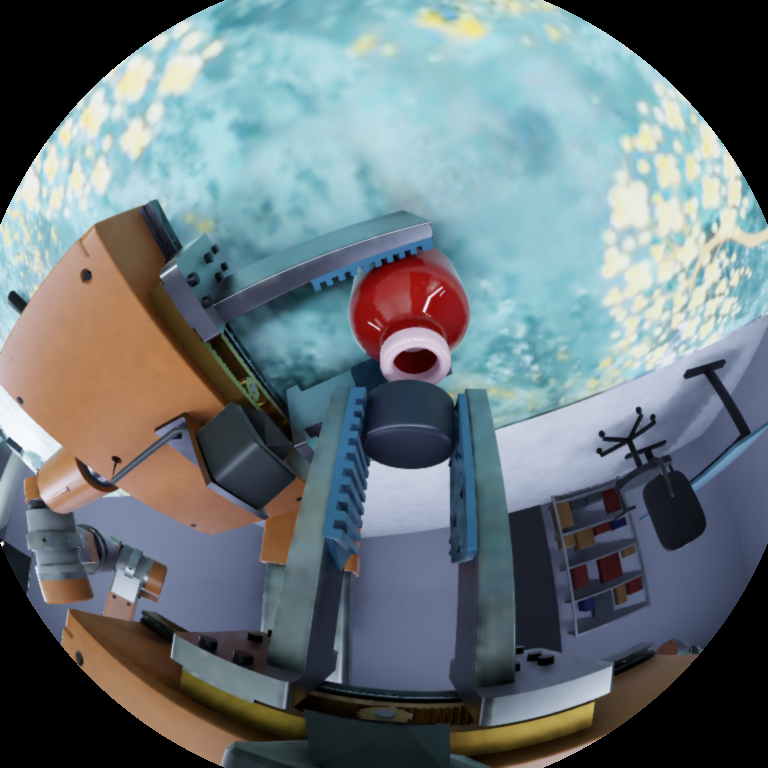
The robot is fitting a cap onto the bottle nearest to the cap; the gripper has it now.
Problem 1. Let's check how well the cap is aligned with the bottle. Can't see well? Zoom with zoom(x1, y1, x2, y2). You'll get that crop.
zoom(310, 300, 500, 490)
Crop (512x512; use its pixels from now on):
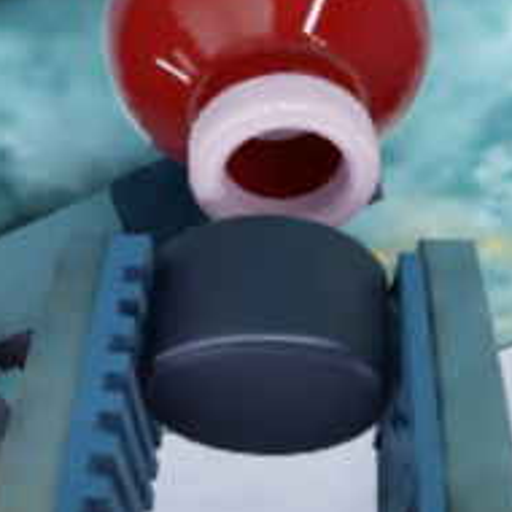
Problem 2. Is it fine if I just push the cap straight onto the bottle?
Not yet. Swing the cap's tail end 6 degrees right, pivoting on its leading end. Move the cap 0.0029 m right and 0.0053 m toward the camera. Then guide it straight on.
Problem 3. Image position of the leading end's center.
(268, 292)
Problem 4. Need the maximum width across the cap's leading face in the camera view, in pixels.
239
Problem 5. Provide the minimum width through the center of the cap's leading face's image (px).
143
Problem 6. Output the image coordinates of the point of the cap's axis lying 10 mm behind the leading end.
(264, 373)
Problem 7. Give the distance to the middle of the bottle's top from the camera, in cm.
8.7 cm
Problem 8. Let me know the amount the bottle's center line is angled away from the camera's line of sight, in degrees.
45
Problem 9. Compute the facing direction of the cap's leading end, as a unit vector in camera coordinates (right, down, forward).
[0.09, -0.76, 0.65]
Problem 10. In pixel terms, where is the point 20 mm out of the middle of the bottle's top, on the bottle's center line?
(300, 329)
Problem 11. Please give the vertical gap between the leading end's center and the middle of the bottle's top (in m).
0.0112
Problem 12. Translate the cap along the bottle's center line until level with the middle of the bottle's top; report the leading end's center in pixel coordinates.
(262, 216)
